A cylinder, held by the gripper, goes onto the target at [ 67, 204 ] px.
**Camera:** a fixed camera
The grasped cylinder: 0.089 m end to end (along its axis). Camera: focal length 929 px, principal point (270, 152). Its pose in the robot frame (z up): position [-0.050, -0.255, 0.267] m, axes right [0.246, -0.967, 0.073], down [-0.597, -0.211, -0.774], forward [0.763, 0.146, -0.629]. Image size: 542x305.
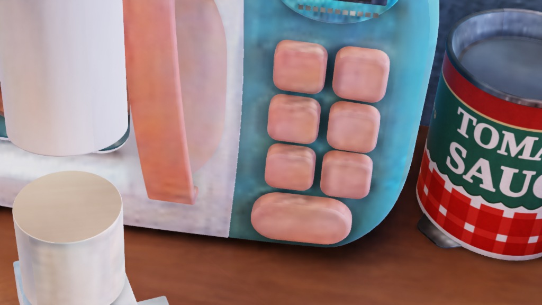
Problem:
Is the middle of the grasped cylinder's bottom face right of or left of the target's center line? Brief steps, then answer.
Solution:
Leading end at (68, 127), target at (67, 204)
Gap along the axis ≈ 29.8 mm
Pushed straight on, it lands at (75, 214)
Its miss has a component of 6.5 px right
Scale that way ≈ 3.76 px/mm
Offset = 6.5 / 3.76 = 1.7 mm
So: Right

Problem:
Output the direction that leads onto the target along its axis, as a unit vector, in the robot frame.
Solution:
[0.00, 0.00, -1.00]

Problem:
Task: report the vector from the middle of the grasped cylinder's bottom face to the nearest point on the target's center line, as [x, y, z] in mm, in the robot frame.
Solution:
[2.9, 3.4, 0.0]

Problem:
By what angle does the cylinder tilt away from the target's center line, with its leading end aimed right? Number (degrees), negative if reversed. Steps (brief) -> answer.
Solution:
Leading end at (68, 127)
30 mm back along its center line: (58, 14)
If it were straight, that would be at (59, 24)
The difference has a component of 0.3 px left
At about 4.41 px/mm, that's 0.3 / 4.41 = 0.1 mm
Its tail end leans asin(0.1 / 30) = 0° that way
So: 0

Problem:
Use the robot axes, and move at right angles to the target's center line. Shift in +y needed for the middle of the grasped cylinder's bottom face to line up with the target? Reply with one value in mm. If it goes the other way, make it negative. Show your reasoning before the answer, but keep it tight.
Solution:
Move right ≈ -1.7 mm, along [0.45, -0.89, 0.00]
Move away from the camera ≈ 4.2 mm, along [0.89, 0.45, 0.00]
y: -1.7 × -0.89 + 4.2 × 0.45 = 3.4 mm
So: 3.4

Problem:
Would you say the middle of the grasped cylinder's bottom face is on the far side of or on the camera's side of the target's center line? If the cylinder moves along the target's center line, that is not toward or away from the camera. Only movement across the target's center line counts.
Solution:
Camera's side

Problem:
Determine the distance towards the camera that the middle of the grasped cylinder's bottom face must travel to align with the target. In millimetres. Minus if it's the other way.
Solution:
-4.2

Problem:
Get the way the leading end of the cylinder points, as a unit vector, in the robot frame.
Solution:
[-0.15, -0.08, -0.99]

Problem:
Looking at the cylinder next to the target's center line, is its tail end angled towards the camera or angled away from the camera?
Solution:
Away
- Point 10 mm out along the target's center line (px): (65, 177)
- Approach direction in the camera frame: [-0.07, 0.77, 0.63]
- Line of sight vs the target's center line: 48°
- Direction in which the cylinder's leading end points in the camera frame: [-0.03, 0.87, 0.50]
